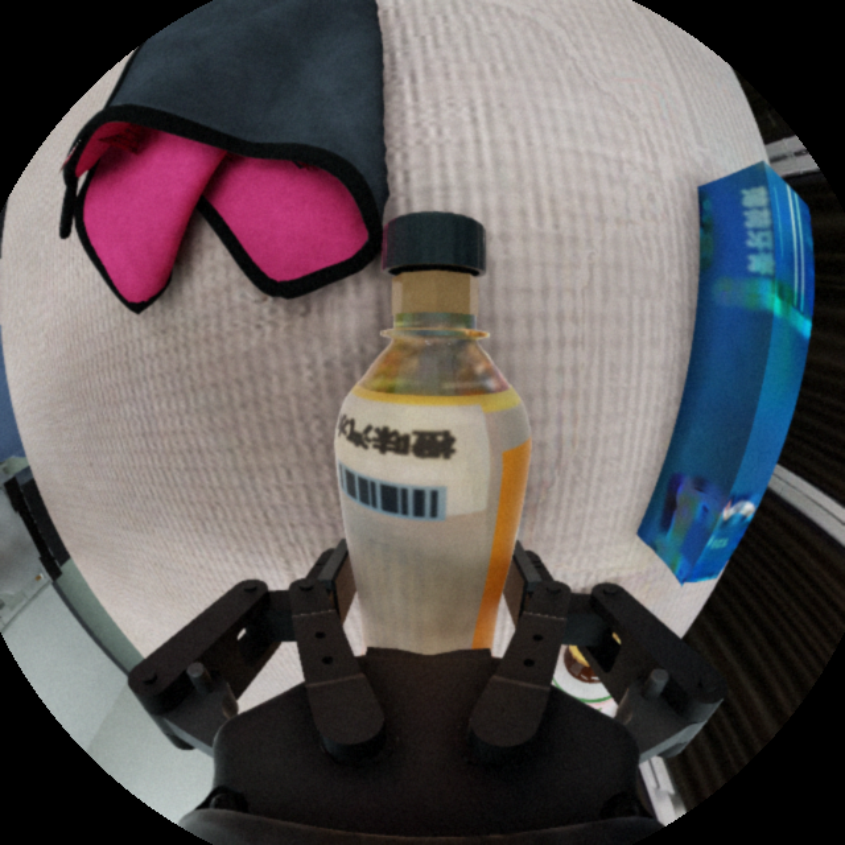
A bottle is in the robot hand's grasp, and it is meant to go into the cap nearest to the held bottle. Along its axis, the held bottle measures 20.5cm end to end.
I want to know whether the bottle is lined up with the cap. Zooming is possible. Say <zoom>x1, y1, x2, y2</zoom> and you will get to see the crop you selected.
<zoom>260, 160, 620, 520</zoom>
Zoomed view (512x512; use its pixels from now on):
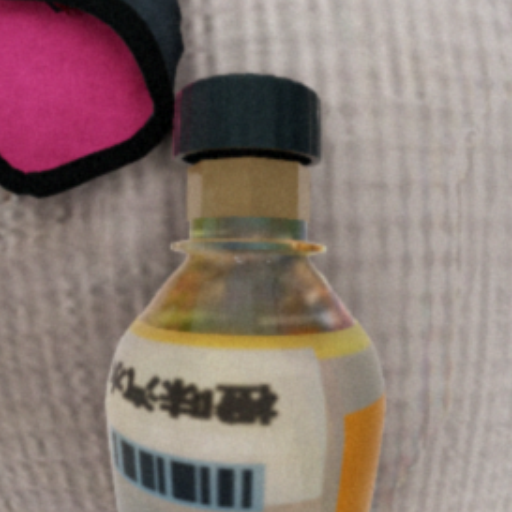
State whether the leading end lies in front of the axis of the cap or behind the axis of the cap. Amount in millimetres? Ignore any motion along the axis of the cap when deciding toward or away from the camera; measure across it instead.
Hard to tell from this view: probably between 6.0 mm in front and 5.0 mm behind. I'd look again from closer, or from another side.
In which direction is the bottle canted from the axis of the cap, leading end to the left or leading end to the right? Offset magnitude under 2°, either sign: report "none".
none
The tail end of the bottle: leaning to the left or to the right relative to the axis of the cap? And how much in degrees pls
0°
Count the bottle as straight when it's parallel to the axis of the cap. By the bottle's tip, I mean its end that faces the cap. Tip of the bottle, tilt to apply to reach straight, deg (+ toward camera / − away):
2°
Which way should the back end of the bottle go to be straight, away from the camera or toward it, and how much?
Away from the camera, 2 degrees.
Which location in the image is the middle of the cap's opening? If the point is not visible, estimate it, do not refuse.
(247, 160)
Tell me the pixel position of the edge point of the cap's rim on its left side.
(182, 160)
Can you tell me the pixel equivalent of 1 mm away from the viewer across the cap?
0.7
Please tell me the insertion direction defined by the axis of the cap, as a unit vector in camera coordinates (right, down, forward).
[0.01, -0.95, -0.30]
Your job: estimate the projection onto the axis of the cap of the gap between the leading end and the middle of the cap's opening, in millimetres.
1.9 mm
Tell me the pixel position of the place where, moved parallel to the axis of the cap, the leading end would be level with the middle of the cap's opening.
(249, 160)
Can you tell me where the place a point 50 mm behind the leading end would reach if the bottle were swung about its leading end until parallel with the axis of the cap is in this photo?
(244, 391)
